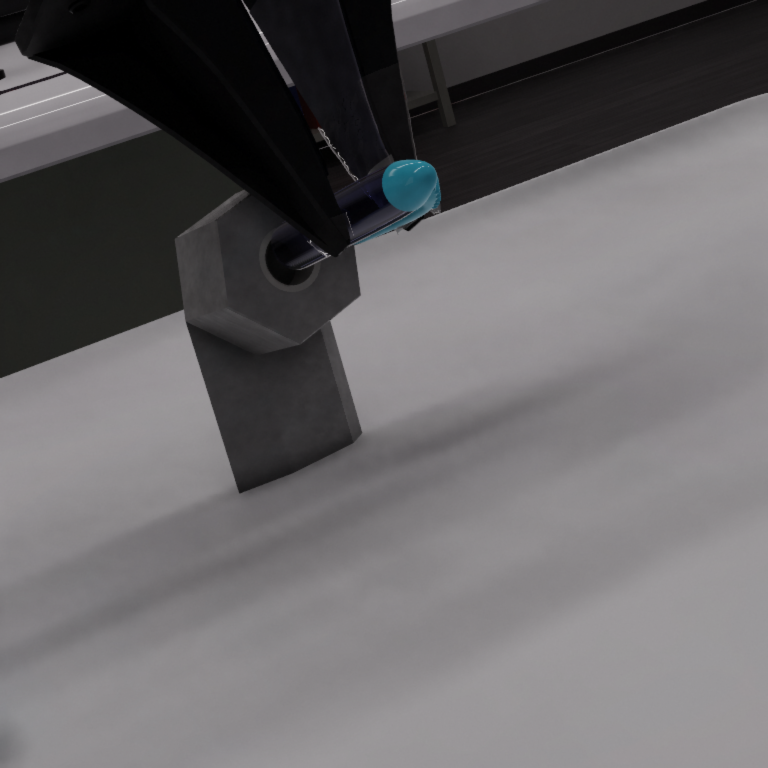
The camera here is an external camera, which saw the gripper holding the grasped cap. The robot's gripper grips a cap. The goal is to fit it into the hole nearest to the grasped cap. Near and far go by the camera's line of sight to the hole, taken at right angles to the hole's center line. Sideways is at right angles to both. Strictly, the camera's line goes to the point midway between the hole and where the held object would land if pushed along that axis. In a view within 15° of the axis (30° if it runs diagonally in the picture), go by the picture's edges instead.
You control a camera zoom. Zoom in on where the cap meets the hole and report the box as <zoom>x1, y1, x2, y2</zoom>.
<zoom>190, 130, 380, 320</zoom>
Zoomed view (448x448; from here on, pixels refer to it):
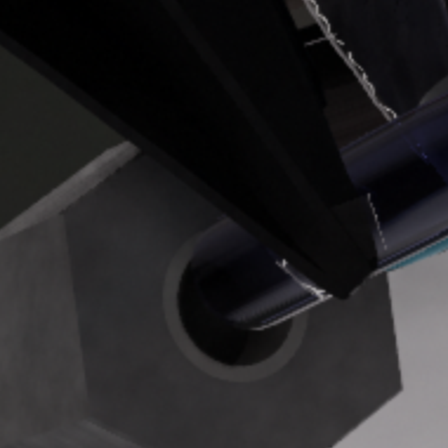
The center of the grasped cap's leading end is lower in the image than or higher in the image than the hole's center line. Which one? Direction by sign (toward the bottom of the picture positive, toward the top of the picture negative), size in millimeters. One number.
-2.6
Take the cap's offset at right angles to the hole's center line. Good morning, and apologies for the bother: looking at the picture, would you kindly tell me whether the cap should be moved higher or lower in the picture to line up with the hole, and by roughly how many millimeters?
Lower, by 2.6 mm
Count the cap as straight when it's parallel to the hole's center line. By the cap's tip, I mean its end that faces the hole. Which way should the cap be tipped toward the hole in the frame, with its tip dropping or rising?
rising
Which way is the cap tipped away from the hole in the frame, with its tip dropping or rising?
dropping
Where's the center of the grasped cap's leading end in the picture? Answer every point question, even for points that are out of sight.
(246, 271)
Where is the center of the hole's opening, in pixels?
(236, 303)
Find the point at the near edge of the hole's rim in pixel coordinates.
(182, 323)
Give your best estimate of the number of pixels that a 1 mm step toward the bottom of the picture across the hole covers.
10.0
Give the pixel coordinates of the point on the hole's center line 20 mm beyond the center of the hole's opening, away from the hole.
(322, 271)
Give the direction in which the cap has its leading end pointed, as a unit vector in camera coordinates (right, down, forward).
[-0.45, 0.14, 0.88]
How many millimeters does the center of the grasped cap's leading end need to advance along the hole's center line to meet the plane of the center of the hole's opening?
4.1 mm
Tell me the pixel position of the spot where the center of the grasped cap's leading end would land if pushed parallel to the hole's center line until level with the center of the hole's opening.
(229, 278)
